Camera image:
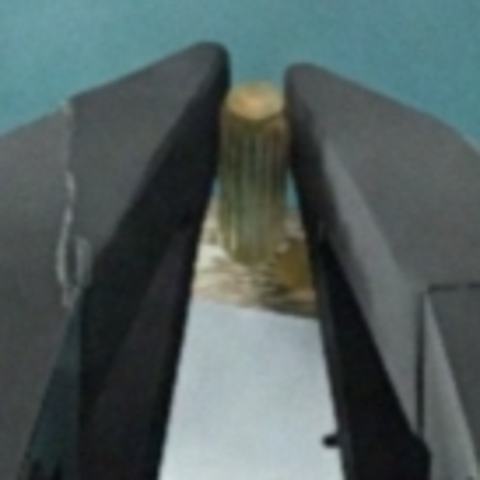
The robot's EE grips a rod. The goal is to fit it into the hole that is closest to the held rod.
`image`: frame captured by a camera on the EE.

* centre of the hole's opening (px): x=309, y=263
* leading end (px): x=250, y=249
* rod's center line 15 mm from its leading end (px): x=253, y=161
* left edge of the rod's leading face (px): x=221, y=254
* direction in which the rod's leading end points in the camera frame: [-0.02, 0.76, 0.65]
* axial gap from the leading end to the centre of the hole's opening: 1.5 mm
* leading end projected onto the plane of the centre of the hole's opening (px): x=253, y=257
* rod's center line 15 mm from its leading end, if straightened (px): x=217, y=161
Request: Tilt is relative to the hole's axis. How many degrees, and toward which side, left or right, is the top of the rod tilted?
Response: 15 degrees, right
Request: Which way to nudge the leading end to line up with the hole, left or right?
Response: right
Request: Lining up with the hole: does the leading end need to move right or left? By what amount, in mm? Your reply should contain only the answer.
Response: 5.9 mm right
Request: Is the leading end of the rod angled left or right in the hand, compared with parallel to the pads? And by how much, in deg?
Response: 0°
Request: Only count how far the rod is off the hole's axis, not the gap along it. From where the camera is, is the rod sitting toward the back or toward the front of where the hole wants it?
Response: back
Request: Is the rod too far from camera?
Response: Yes
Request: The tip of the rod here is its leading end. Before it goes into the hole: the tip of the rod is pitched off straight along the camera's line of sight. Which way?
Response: Away from the lens
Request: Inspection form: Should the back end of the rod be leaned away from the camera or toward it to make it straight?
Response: The back end should be leaned 6° away from the camera.
